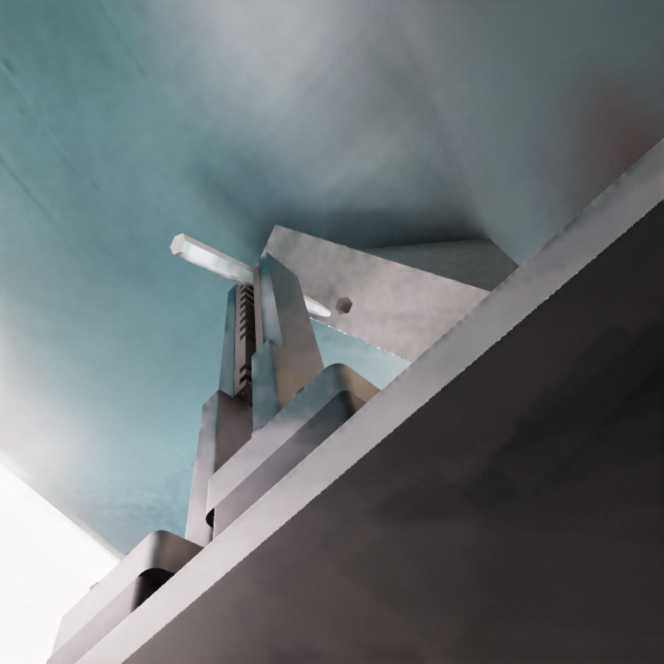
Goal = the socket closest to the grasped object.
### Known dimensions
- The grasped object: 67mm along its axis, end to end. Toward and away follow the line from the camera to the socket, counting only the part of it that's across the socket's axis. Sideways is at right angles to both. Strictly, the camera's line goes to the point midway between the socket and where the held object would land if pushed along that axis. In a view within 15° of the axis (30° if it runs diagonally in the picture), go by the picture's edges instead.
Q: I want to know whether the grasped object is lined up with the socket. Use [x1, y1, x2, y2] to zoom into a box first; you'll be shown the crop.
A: [290, 260, 390, 360]
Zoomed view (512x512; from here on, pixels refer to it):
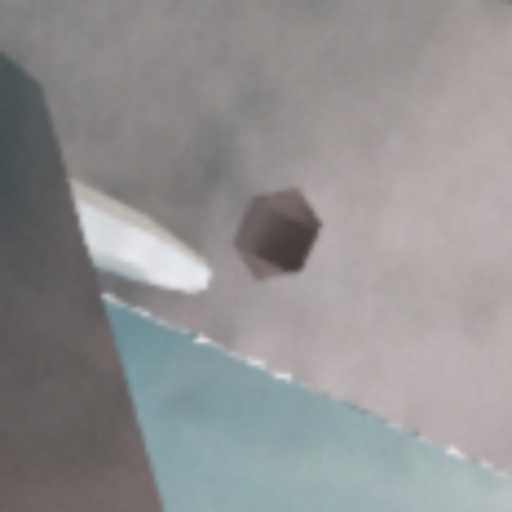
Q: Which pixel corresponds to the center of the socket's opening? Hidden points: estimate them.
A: (276, 234)
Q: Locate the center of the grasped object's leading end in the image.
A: (197, 276)
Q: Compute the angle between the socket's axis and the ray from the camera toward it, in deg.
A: 38
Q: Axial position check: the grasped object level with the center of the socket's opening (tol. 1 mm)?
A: no
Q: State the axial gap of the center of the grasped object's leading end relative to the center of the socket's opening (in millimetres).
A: 5.7
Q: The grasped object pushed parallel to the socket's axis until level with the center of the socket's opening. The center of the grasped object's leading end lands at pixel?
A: (243, 298)
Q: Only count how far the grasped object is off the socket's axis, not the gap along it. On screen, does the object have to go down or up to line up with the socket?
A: Up
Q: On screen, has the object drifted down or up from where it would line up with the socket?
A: Down
